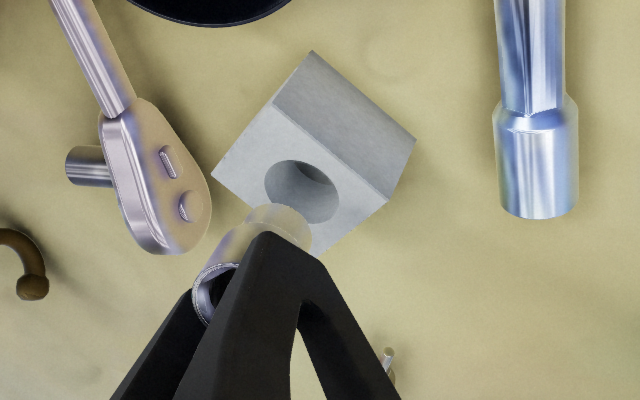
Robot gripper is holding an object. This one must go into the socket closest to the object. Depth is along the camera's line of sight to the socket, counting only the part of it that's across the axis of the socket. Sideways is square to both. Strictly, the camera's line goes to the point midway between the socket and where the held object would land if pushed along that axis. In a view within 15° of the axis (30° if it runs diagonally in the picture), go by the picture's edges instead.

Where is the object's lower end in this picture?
(277, 234)
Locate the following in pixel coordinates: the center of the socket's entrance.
(301, 192)
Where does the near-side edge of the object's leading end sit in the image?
(293, 207)
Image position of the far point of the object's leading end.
(263, 258)
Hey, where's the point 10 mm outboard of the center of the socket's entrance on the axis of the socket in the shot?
(284, 221)
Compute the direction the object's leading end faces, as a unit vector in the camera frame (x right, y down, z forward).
[0.22, -0.46, 0.86]
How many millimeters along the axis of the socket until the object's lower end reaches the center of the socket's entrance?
19.1 mm
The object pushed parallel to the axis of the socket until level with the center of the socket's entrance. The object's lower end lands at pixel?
(311, 177)
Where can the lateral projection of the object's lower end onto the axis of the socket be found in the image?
(267, 249)
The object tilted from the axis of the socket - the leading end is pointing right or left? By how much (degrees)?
2° left
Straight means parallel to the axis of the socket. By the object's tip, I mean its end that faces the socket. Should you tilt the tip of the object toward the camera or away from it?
toward
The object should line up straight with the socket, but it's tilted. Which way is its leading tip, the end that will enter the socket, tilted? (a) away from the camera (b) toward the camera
a
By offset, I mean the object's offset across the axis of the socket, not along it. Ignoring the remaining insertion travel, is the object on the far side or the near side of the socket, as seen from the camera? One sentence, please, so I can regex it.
It is on the near side.
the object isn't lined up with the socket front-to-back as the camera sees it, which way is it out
forward, toward the camera
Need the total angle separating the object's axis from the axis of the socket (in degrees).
15
